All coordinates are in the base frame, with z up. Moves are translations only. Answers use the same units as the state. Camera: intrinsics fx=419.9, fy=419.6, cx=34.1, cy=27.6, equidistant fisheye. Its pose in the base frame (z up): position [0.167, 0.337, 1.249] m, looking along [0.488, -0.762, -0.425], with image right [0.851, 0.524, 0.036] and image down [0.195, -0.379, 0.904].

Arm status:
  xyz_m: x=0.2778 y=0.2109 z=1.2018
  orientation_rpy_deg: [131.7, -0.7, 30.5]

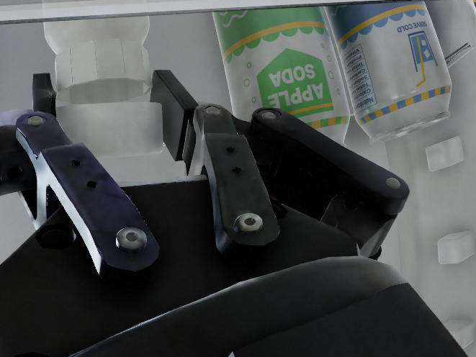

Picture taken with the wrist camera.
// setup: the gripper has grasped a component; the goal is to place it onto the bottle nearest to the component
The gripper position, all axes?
x=0.2778 y=0.2109 z=1.2018
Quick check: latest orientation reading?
[131.7, -0.7, 30.5]
